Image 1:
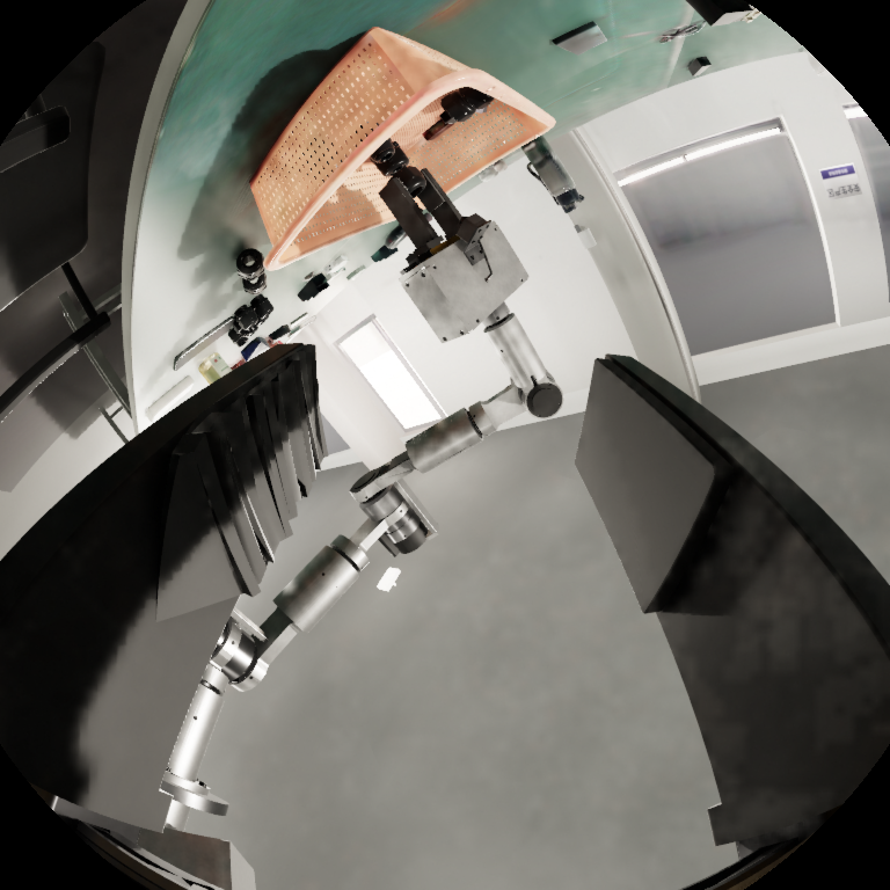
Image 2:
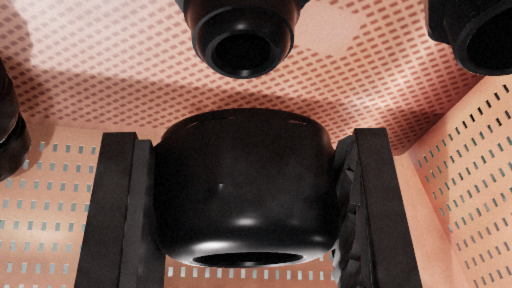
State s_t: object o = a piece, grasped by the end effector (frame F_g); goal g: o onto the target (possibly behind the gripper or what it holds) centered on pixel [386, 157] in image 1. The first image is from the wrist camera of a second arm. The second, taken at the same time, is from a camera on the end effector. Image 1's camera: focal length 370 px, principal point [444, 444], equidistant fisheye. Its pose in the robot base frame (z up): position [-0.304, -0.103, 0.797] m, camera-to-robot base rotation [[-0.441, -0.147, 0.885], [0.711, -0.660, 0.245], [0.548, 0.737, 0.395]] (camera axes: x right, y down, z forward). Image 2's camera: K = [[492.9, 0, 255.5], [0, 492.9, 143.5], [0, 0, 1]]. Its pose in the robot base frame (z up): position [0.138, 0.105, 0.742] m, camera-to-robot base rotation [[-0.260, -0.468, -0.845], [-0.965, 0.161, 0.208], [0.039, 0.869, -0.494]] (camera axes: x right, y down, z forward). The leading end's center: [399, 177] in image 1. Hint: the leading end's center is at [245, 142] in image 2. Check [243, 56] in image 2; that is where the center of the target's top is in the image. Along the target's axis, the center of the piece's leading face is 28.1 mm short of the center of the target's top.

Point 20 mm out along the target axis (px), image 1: [396, 170]
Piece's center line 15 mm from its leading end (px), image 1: [408, 186]
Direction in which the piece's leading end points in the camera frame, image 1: [-0.64, -0.72, -0.27]
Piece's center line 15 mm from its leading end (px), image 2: [247, 206]
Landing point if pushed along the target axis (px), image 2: [242, 47]
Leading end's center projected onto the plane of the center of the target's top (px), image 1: [385, 159]
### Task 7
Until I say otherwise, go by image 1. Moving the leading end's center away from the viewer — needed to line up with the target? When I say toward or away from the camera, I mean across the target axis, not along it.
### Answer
No
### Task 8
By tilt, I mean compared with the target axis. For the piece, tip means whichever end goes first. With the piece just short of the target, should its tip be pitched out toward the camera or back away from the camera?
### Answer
Out toward the camera
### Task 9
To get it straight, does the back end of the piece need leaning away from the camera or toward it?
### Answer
Away from the camera
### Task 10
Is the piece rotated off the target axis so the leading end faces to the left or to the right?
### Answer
Left
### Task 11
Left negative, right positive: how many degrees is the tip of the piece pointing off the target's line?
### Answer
-7°
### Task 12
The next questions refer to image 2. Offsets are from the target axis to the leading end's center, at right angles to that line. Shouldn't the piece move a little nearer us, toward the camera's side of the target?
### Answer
No
